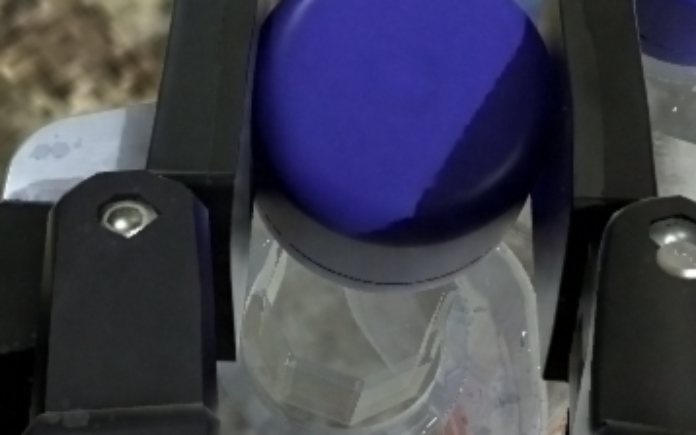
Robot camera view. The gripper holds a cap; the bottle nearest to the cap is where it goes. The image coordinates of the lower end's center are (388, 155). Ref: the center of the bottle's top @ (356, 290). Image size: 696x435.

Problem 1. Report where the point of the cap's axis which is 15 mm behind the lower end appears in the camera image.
(399, 102)

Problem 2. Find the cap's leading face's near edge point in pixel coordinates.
(349, 289)

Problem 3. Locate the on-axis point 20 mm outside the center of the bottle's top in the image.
(373, 233)

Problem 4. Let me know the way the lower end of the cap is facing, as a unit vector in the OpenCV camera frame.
[-0.08, 0.37, 0.93]

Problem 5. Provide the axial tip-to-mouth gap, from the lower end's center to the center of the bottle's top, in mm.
28.2 mm

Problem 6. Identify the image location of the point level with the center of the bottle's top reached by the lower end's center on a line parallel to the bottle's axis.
(362, 245)

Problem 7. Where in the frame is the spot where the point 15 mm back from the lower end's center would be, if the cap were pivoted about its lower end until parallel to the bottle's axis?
(405, 95)

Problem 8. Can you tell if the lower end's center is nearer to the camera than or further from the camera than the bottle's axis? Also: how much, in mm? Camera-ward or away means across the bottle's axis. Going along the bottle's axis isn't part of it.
Further, 5.6 mm

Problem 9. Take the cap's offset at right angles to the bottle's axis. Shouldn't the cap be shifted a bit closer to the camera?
Yes

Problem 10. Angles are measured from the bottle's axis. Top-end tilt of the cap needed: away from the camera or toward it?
The top end needs tilting 3° away from the camera.
